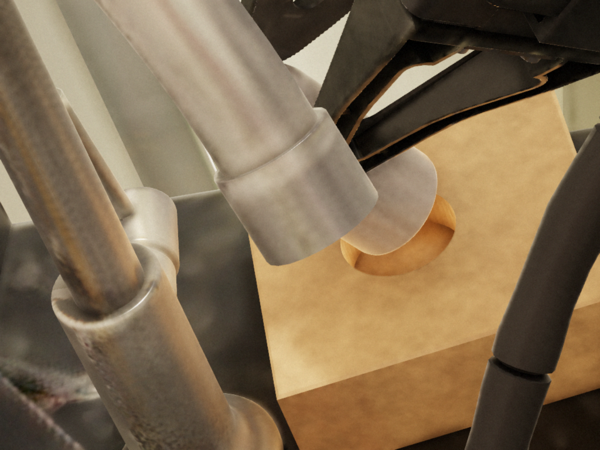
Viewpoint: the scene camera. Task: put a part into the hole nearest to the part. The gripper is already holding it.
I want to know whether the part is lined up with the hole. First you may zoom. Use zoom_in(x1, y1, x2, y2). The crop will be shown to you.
zoom_in(290, 120, 530, 360)
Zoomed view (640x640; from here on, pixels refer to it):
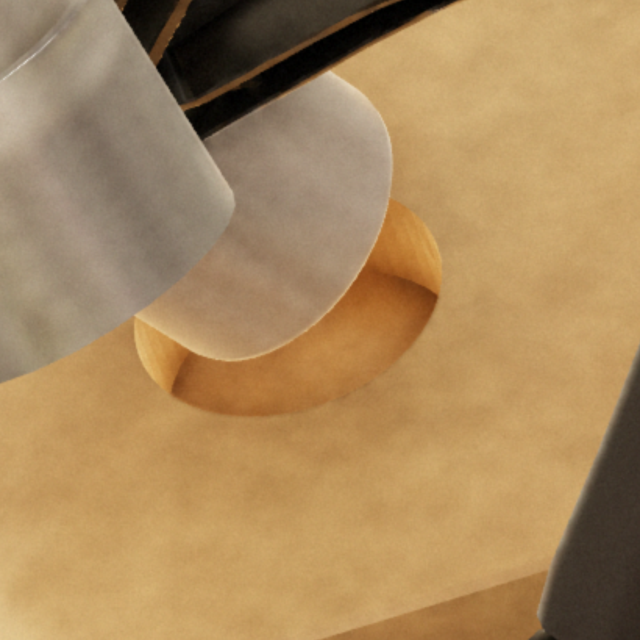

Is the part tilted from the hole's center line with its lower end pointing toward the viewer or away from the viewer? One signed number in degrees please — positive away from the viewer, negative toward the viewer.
+1.6

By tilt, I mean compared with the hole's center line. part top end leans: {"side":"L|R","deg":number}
{"side":"L","deg":28.6}

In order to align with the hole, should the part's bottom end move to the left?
yes

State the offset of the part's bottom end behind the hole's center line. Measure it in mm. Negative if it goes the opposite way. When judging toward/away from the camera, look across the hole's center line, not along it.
+0.3

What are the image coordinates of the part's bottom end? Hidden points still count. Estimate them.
(284,227)

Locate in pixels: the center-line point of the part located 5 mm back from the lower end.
(249,204)

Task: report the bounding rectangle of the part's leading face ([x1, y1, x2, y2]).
[172, 89, 400, 366]

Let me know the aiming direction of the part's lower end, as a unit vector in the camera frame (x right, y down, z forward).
[0.69, 0.42, 0.58]

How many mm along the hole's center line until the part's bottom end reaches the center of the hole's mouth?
8.3 mm

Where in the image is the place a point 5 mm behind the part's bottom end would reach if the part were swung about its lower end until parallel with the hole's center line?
(271,189)

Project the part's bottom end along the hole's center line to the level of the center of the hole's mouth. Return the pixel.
(307,288)
